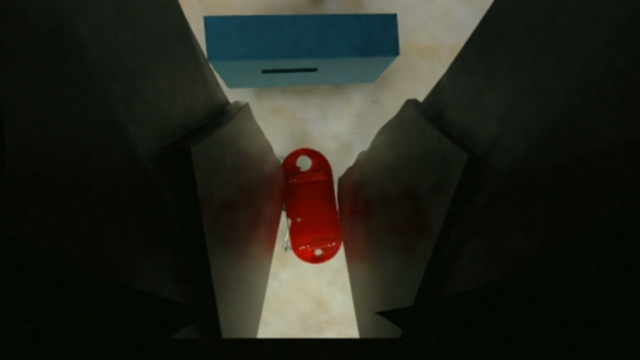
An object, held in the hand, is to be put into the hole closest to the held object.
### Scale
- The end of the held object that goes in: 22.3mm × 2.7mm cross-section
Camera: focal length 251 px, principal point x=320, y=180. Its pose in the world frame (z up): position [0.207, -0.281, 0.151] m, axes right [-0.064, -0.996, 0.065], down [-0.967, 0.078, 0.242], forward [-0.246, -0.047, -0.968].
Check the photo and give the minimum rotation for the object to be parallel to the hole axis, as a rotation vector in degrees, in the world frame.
[-1, -1, -5]

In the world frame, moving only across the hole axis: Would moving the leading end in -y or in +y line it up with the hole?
+y

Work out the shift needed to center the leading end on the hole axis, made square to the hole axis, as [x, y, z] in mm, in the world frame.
[-0.2, 2.4, -1.0]

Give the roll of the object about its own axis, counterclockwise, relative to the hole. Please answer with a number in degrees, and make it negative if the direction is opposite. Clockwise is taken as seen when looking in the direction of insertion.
1

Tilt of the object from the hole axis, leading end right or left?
left

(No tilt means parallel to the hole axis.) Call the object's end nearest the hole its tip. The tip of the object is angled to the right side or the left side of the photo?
It is angled to the left side.

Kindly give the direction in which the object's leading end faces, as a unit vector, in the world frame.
[0.97, 0.08, -0.23]

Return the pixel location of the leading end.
x=301, y=148

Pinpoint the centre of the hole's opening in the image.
x=289, y=70

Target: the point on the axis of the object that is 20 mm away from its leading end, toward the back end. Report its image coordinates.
x=309, y=195

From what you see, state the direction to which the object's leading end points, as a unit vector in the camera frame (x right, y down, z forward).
[-0.16, -0.99, -0.02]

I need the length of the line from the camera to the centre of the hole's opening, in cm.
11.5 cm

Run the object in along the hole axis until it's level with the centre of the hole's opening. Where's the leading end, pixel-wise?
x=295, y=69
